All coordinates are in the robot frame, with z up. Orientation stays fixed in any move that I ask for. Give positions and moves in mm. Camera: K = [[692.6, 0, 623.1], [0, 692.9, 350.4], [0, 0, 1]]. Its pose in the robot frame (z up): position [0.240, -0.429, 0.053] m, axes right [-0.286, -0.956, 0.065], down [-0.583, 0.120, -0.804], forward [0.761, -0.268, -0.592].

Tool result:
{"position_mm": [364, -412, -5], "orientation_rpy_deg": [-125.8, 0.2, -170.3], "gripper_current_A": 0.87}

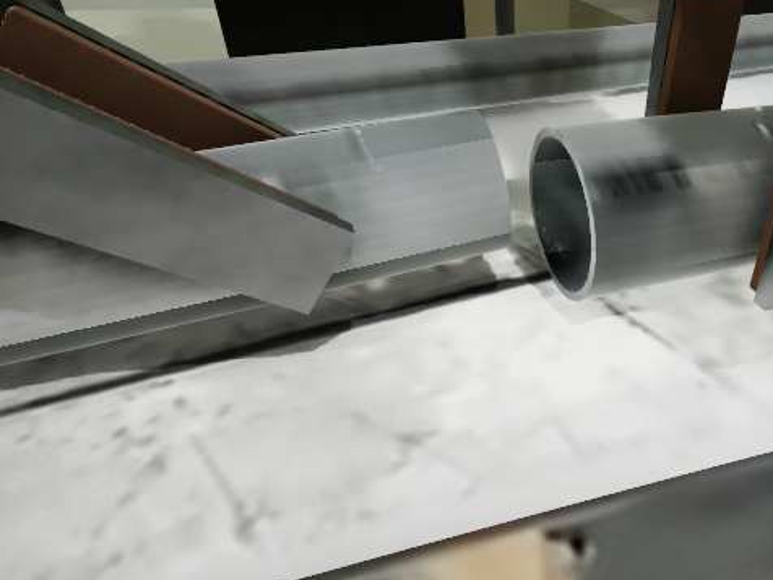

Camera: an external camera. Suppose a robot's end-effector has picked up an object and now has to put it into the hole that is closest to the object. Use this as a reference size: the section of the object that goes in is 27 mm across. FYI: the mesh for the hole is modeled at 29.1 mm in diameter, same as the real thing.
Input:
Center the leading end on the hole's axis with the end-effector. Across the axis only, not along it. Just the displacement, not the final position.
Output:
[-13, -2, -3]
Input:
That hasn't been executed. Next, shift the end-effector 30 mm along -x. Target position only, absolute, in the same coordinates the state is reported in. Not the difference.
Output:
[334, -412, -5]
